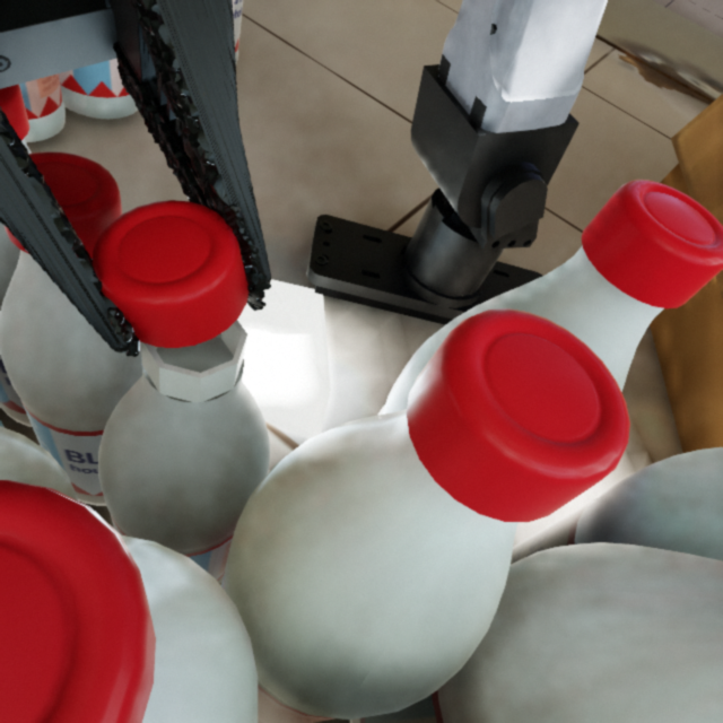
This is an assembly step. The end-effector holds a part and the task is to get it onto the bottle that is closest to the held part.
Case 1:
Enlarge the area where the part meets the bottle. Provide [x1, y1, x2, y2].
[60, 210, 310, 460]
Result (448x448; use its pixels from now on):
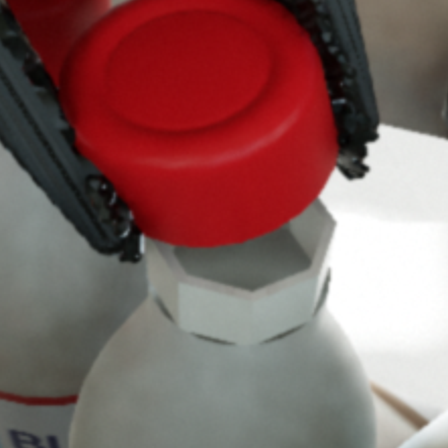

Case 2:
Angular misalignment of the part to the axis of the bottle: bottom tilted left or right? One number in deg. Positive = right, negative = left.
14

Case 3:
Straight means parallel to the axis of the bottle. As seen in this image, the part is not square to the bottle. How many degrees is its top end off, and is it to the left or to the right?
14 degrees, to the left

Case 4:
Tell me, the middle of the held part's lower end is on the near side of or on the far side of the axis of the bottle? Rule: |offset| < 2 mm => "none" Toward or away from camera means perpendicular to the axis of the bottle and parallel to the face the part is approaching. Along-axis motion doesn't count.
Far side

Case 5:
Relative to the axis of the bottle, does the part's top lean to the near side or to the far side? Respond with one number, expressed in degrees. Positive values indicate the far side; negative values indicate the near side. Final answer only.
-4

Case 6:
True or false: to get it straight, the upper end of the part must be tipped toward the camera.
False

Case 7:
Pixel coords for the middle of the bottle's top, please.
(244, 225)

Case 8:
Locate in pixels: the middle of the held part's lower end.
(219, 147)

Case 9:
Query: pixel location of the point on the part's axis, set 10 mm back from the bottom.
(198, 92)

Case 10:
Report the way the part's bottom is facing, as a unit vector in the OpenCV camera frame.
[-0.05, 0.52, 0.85]

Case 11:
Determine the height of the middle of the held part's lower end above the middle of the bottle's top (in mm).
11 mm

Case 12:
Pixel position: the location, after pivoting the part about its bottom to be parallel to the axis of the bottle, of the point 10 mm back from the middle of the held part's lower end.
(221, 88)

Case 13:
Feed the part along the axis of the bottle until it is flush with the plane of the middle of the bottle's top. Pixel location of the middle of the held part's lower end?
(218, 203)

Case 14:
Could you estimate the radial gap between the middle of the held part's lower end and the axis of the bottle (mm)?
5 mm
